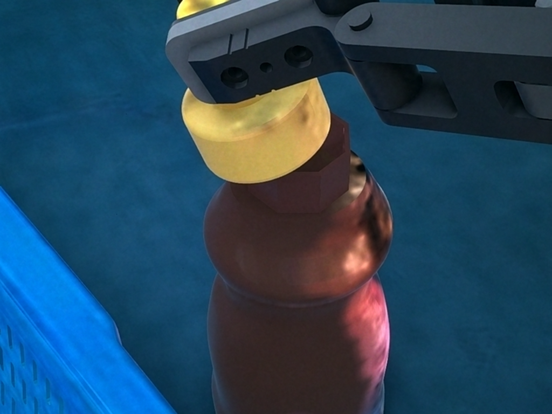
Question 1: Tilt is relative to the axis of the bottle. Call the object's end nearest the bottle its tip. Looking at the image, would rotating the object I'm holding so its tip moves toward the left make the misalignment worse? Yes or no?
No
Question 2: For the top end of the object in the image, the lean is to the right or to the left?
left
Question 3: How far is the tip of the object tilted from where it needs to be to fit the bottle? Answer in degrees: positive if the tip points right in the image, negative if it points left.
+18°
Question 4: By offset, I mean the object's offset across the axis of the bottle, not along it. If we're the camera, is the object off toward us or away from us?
toward us
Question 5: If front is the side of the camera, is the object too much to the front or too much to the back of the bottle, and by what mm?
Too much to the front, 5 mm.
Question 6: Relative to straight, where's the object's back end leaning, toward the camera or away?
It's leaning away from the camera.
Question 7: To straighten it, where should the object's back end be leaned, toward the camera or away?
It should be leaned toward the camera.
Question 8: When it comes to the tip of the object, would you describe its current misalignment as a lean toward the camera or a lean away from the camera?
Toward
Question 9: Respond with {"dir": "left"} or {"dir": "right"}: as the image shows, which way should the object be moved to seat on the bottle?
{"dir": "right"}
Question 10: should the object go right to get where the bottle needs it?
yes
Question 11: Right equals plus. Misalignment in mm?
-8 mm
